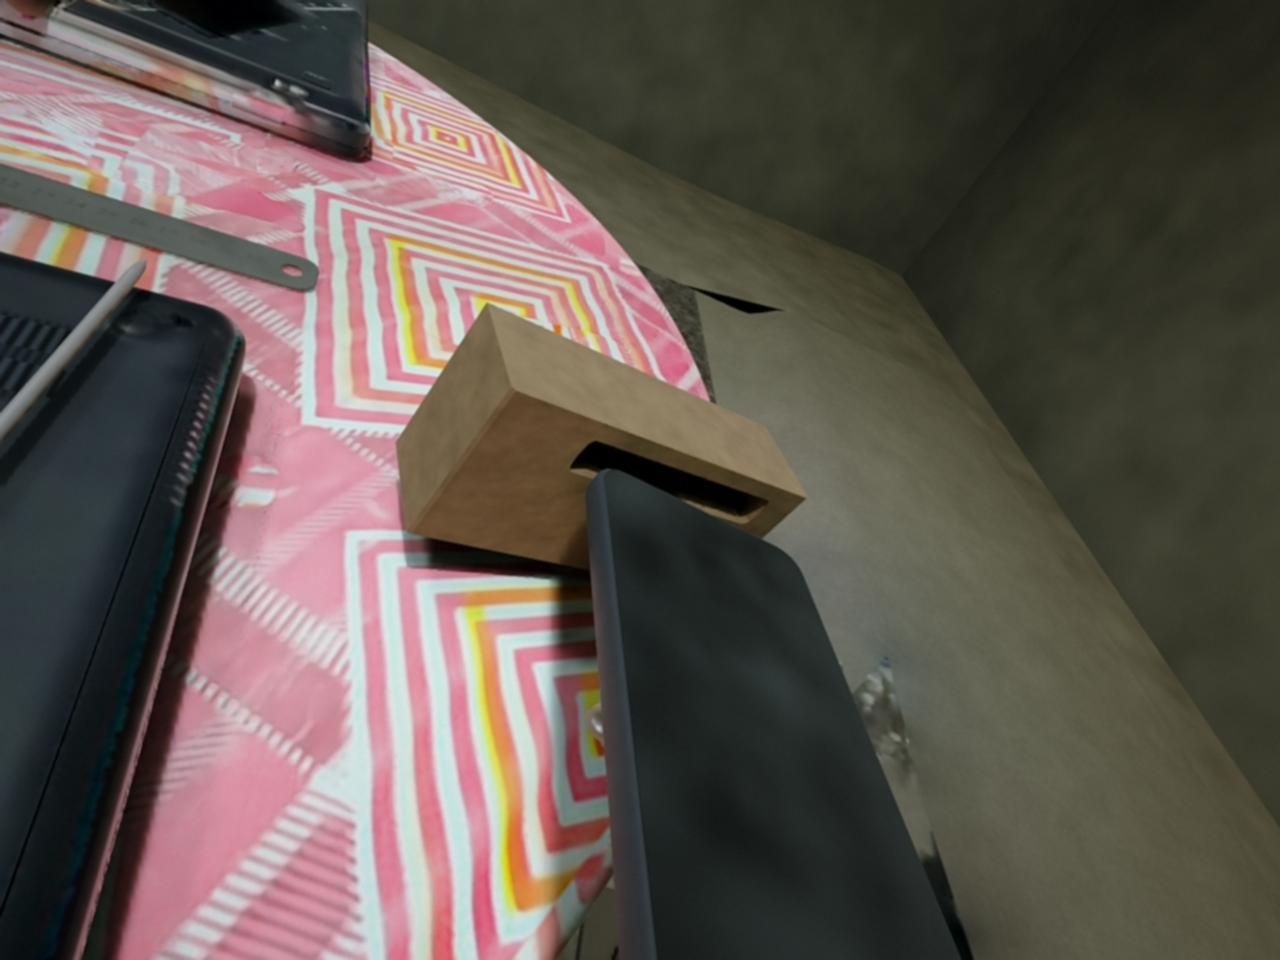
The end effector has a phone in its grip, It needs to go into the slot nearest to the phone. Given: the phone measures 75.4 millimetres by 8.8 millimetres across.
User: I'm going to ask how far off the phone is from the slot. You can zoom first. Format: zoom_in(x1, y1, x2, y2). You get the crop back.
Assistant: zoom_in(450, 250, 1160, 960)
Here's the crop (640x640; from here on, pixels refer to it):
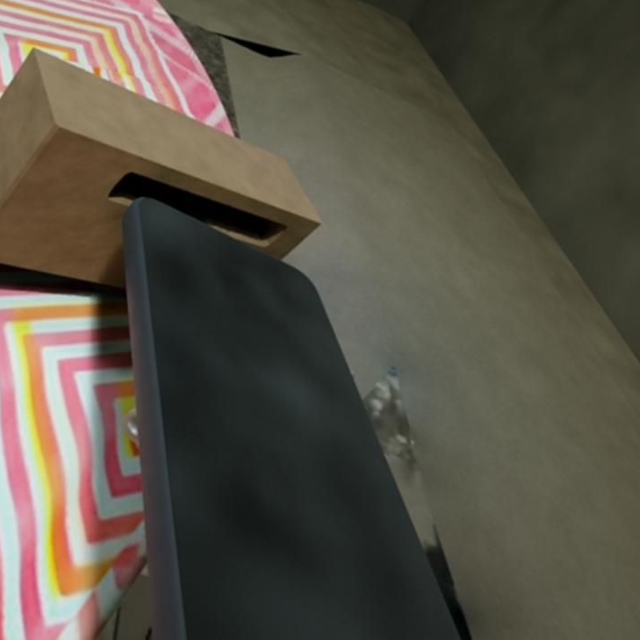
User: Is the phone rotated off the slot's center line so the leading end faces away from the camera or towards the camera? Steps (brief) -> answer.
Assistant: If it were straight, the phone would be seen about 56° from end-on
It's seen about 40° from end-on
Its tail end leans 56 - 40 = 16° towards the camera, so its leading end points away from the camera
=> away
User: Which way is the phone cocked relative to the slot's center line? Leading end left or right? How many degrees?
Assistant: right, 6°
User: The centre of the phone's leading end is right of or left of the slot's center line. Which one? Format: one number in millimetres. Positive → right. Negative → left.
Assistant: 0.8
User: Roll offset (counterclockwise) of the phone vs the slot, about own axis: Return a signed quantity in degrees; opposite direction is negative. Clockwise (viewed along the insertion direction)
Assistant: 2
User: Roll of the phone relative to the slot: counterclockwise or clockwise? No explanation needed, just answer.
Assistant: counterclockwise
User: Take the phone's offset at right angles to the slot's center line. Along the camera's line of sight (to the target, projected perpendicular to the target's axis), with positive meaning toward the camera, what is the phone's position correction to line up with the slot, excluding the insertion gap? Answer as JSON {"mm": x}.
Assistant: {"mm": -2.9}
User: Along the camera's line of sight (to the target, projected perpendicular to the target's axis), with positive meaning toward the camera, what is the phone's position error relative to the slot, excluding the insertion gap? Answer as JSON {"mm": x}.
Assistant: {"mm": 2.9}
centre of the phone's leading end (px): [221, 241]
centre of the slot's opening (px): [205, 213]
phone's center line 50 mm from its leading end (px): [251, 356]
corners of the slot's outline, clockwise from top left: [127, 170], [289, 226], [266, 248], [104, 198]
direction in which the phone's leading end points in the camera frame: [-0.10, -0.58, 0.80]
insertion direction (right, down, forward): [-0.30, -0.72, 0.63]
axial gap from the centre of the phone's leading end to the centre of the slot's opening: 15.4 mm
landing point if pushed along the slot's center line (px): [205, 208]
